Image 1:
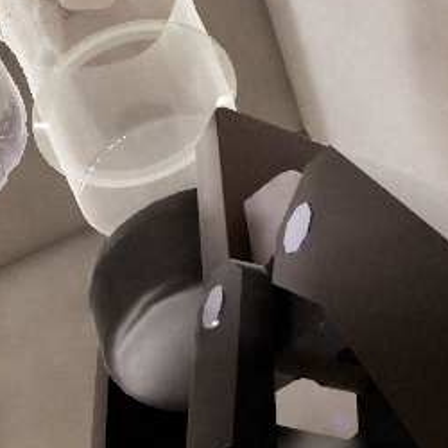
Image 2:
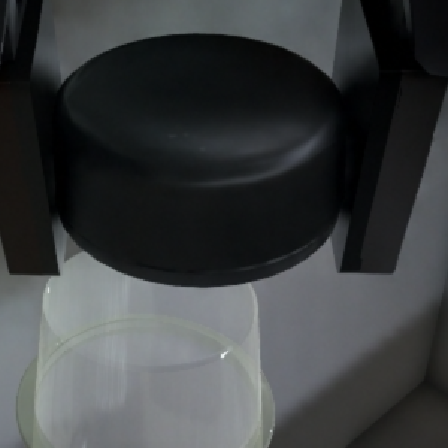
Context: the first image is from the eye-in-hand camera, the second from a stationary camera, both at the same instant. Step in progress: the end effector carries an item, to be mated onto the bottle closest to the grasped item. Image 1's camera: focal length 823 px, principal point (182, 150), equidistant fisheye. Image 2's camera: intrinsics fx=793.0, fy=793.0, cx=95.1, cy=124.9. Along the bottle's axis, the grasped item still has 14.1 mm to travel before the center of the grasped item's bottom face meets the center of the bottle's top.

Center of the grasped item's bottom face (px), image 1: (206, 272)
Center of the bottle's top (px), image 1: (167, 184)
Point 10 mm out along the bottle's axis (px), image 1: (185, 227)
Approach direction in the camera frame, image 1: [-0.29, -0.67, 0.68]
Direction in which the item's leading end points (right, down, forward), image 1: [-0.20, -0.62, 0.76]
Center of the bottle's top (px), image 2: (149, 294)
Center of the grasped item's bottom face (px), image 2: (194, 190)
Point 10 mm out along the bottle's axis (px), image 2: (150, 235)
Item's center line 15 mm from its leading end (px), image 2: (194, 99)
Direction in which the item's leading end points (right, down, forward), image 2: [0.07, 0.84, 0.54]
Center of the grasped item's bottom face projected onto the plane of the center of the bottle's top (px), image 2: (191, 272)
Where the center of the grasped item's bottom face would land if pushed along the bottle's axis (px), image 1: (181, 211)
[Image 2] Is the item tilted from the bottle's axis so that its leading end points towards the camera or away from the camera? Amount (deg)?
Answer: Away, 7°
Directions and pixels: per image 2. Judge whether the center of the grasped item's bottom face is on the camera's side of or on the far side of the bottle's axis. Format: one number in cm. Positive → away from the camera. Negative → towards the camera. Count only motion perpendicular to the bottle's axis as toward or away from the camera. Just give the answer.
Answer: 0.56
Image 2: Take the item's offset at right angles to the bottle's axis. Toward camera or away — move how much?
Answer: 5.6 mm toward the camera.
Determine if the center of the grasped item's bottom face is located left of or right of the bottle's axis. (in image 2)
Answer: Right
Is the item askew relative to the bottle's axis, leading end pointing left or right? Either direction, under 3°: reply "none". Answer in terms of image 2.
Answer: none
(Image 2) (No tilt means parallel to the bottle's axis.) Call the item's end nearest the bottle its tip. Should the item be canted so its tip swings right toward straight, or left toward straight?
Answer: Left
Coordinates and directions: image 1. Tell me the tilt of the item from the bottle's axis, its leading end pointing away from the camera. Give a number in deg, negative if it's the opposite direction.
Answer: 6
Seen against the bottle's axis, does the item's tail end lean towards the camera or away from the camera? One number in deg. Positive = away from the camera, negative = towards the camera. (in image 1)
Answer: -6
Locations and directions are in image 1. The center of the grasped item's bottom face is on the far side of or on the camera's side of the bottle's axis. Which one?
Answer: Far side
